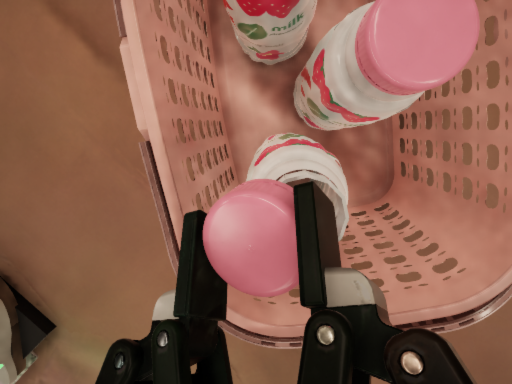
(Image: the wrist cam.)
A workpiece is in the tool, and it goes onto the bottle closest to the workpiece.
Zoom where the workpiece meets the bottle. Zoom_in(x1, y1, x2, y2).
zoom_in(160, 60, 440, 340)
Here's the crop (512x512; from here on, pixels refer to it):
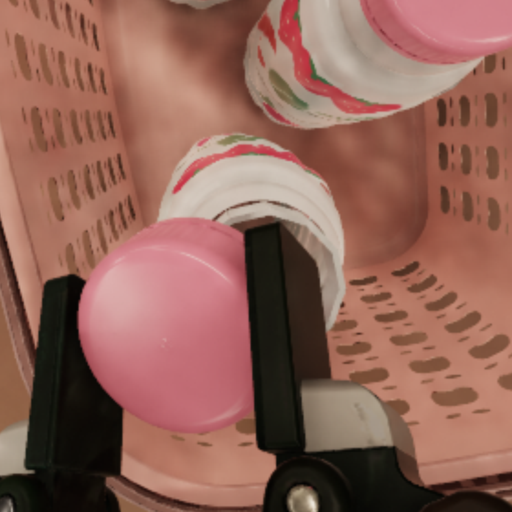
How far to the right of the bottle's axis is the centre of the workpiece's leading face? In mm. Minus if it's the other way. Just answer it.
-15
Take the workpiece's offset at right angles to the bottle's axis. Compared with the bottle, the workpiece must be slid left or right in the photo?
Right
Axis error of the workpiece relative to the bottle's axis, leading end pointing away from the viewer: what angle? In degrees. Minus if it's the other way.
-5
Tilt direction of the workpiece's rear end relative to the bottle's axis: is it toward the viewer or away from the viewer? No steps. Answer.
Away
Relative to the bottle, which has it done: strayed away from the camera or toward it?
away
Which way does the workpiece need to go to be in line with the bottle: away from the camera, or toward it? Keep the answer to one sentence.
It needs to go toward the camera.
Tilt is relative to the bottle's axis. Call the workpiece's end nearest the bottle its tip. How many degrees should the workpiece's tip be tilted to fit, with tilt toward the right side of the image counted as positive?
-19°
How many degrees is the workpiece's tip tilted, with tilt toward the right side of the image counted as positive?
19°
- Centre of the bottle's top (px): [266, 286]
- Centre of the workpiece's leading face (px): [196, 310]
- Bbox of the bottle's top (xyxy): [188, 209, 345, 360]
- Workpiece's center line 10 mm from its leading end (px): [179, 330]
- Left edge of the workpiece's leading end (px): [111, 310]
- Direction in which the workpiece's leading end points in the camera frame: [0.36, -0.29, 0.88]
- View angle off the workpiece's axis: 31°
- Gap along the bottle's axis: 9 mm
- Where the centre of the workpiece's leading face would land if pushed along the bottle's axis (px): [197, 298]
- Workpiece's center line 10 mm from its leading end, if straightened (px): [195, 325]
